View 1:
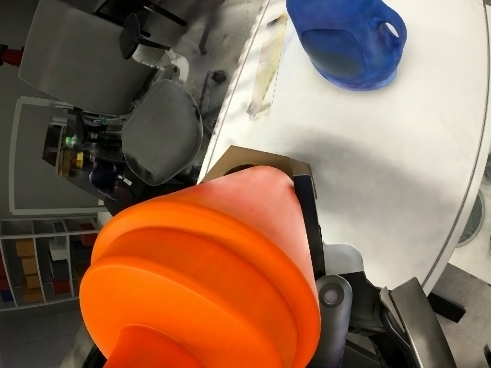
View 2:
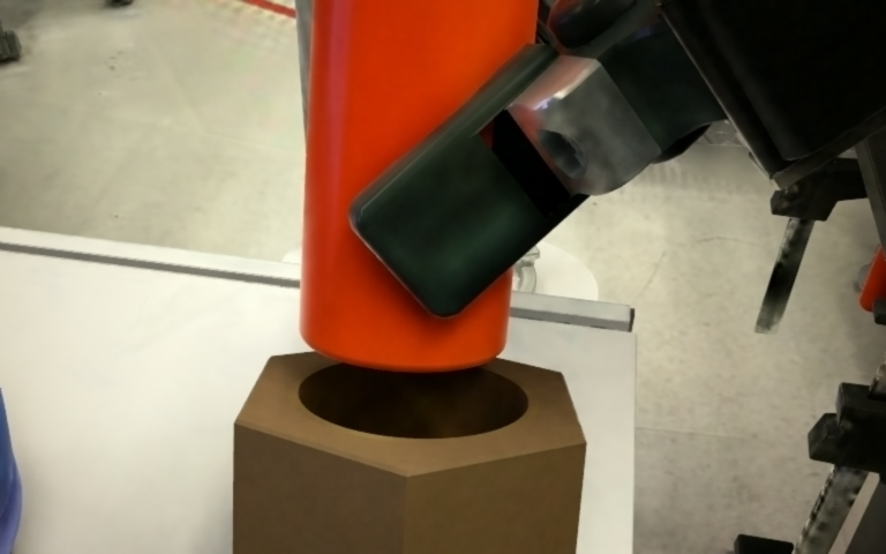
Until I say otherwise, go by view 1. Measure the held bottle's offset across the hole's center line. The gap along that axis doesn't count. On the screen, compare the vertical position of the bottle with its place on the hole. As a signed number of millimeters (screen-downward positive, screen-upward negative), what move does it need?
+1 mm
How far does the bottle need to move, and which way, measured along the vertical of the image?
1 mm toward the bottom
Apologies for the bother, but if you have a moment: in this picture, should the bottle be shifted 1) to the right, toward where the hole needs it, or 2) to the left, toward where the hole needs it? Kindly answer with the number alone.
2
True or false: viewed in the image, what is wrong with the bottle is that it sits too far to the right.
True
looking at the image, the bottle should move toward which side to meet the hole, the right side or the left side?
the left side
